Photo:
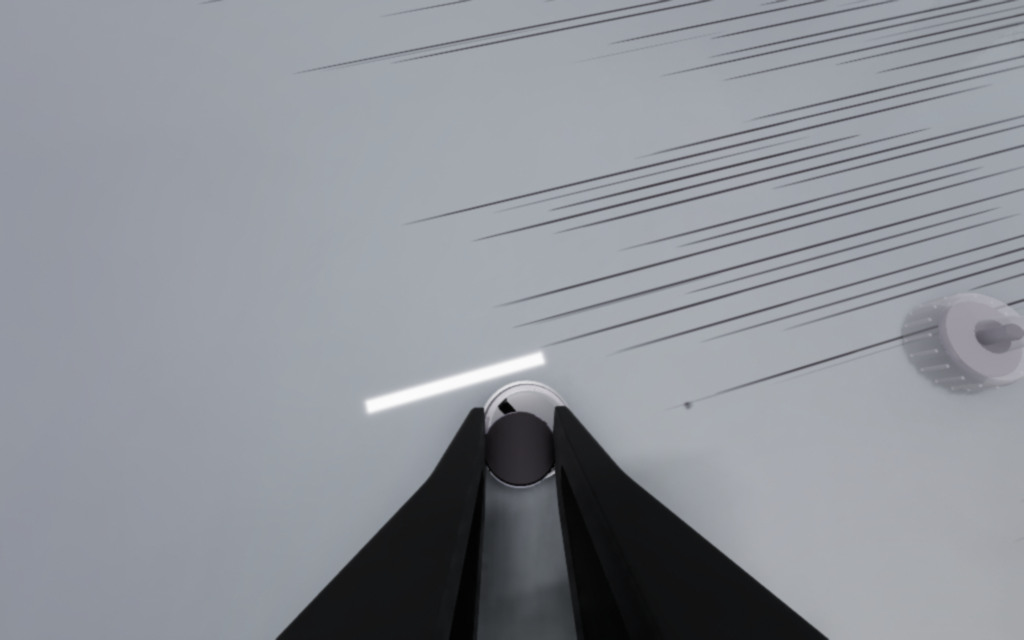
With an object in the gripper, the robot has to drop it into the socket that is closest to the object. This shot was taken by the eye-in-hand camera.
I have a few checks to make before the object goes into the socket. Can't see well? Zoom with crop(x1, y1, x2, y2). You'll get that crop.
crop(440, 300, 680, 540)
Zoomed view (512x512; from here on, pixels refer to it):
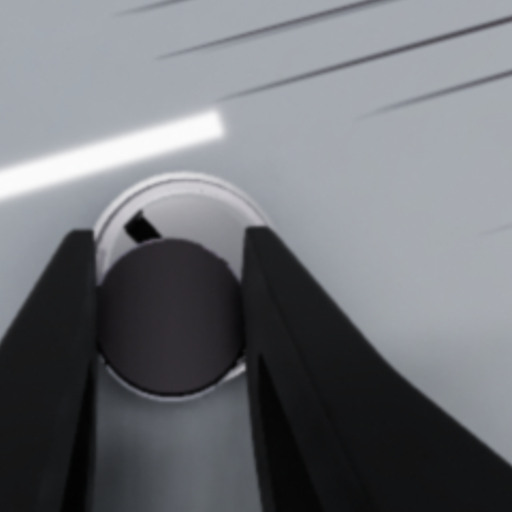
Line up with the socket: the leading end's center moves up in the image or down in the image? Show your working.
Leading end at [170, 320], socket at [188, 275]
Gap along the axis ≈ 4.4 mm
Pushed straight in, it lands at [168, 318]
Its miss has a component of 43.1 px down in the image
Scale that way ≈ 7.76 px/mm
Offset = 43.1 / 7.76 = 5.6 mm
Answer: up
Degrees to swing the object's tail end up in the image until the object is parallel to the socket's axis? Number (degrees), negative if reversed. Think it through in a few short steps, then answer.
Leading end at [170, 320]
10 mm back along its center line: [172, 295]
If it were straight, that would be at [173, 323]
The difference has a component of 28.1 px up in the image
At about 8.87 px/mm, that's 28.1 / 8.87 = 3.2 mm
Its tail end leans asin(3.2 / 10) = 19° that way, so its leading end points down in the image
Answer: -19
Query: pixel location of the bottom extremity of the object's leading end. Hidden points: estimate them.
[171, 402]
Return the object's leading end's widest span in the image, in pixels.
158 px
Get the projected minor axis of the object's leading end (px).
154 px
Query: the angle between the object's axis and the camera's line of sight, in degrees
17 degrees
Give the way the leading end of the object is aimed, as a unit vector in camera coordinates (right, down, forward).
[-0.01, 0.56, 0.83]
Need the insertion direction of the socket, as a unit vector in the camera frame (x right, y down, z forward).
[-0.03, 0.27, 0.96]
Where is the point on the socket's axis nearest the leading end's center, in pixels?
[190, 275]
